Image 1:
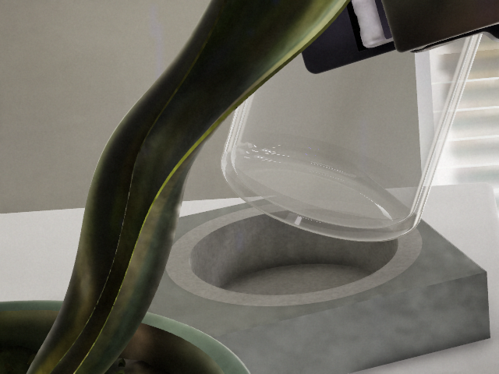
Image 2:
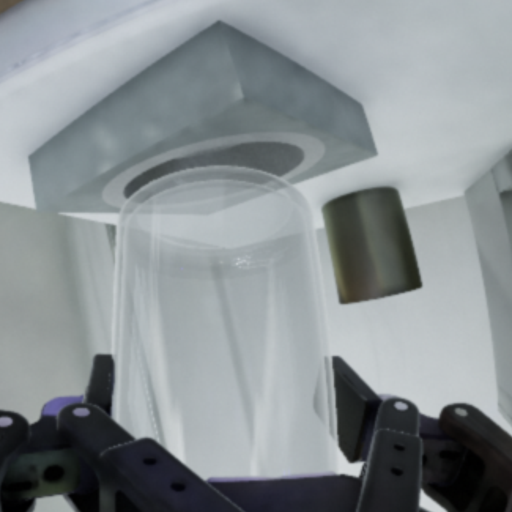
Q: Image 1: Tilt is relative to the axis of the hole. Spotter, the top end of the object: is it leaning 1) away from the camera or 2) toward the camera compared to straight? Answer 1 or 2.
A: 1
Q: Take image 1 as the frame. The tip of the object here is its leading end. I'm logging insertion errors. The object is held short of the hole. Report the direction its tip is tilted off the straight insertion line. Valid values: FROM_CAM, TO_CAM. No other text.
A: TO_CAM
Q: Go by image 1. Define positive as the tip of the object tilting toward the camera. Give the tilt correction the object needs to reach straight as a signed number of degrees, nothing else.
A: -2
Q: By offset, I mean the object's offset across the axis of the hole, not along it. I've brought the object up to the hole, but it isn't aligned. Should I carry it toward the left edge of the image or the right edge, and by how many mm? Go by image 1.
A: The left edge, 9.8 mm
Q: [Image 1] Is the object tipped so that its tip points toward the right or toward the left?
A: Its tip points toward the left.
